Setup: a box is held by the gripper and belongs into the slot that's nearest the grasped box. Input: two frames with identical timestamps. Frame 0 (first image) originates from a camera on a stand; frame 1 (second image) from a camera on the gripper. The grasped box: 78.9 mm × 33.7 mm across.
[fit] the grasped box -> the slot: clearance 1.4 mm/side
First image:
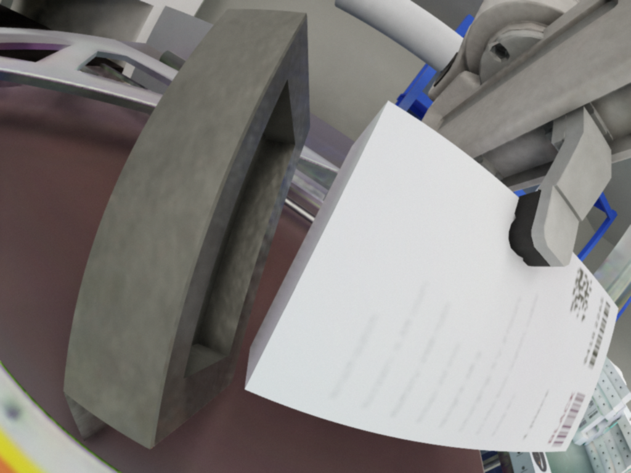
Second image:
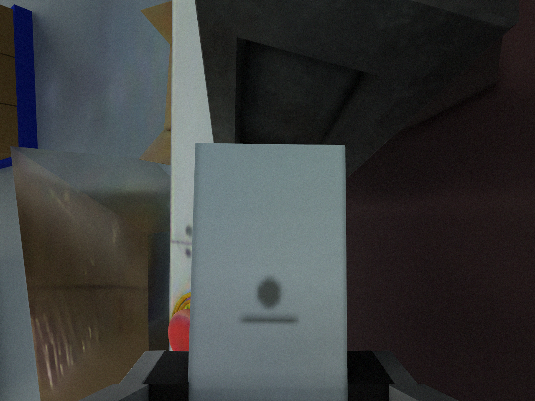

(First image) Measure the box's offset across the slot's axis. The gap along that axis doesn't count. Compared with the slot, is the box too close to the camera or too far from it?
Too close
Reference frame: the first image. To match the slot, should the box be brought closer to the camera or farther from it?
Farther
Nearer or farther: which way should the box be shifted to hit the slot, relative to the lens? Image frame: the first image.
Farther
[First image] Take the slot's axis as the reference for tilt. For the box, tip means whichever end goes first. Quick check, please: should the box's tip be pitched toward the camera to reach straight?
No
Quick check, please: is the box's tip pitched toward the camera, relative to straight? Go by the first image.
Yes
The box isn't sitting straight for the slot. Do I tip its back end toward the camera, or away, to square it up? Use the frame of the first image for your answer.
Toward
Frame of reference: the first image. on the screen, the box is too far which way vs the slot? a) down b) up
b
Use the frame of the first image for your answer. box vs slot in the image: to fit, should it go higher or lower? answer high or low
low
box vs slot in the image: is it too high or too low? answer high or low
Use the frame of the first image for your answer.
high
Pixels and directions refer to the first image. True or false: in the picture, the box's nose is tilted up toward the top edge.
True
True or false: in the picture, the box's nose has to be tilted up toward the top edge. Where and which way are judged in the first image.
False
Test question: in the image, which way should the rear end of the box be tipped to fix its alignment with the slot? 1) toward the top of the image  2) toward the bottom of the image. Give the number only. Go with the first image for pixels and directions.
1
